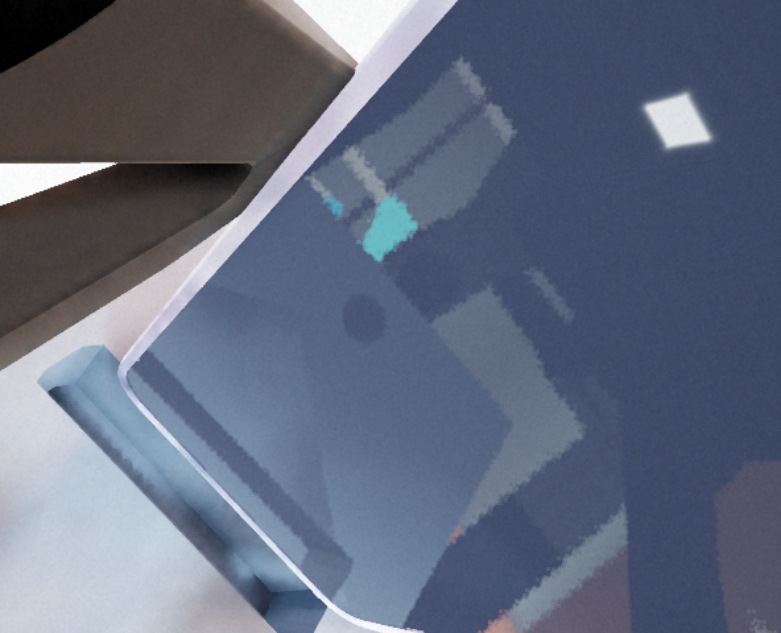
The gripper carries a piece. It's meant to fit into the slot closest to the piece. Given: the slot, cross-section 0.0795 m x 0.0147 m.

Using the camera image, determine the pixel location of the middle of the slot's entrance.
[198, 496]
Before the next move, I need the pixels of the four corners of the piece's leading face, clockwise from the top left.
[122, 393], [164, 359], [354, 565], [328, 610]
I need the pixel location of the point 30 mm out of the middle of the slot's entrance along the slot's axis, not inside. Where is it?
[268, 468]
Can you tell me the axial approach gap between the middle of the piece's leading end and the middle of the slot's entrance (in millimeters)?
1.7 mm
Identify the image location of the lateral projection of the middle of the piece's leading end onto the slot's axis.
[201, 495]
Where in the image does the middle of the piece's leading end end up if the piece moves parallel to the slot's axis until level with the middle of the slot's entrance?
[244, 487]
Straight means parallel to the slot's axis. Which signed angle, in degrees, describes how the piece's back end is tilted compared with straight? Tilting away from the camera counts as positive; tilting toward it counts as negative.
-6°
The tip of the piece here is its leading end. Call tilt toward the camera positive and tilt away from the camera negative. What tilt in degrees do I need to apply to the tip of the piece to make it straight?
+6°
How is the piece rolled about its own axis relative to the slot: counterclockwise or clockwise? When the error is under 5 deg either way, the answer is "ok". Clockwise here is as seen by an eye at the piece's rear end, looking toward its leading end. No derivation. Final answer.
ok
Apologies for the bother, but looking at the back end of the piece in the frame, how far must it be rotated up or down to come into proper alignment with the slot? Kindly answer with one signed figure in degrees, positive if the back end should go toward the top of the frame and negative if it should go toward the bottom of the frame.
+4°
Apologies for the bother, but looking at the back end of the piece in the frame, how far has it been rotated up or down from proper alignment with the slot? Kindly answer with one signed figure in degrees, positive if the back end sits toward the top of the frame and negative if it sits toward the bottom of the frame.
-4°
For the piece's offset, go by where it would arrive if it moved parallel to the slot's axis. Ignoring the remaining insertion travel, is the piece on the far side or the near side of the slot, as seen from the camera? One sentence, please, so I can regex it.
It is on the far side.
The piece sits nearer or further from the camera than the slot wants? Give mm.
Further, 10.7 mm.
